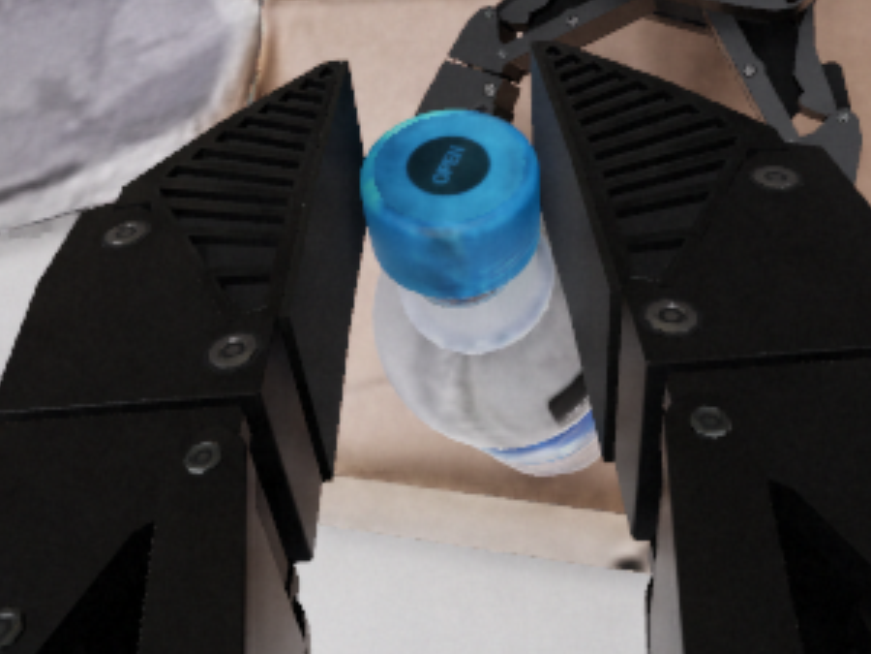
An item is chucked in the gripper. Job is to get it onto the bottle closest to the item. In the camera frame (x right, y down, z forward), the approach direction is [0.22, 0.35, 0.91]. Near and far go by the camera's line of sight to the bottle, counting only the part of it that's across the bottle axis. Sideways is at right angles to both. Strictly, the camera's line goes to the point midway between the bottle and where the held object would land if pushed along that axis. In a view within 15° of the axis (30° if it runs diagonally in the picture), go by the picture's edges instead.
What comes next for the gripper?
Tilt the item's top 14.7° left and 14.5° to the near side, pivoting on its leading end. Shift the item 0.8 mm left. Then push it straight on.
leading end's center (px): [455, 231]
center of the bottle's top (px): [460, 250]
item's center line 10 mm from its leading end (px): [451, 193]
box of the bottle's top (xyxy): [398, 190, 525, 313]
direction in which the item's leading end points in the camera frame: [0.09, 0.65, 0.76]
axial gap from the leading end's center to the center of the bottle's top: 8.4 mm
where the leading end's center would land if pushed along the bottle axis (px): [463, 246]
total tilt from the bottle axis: 20.5°
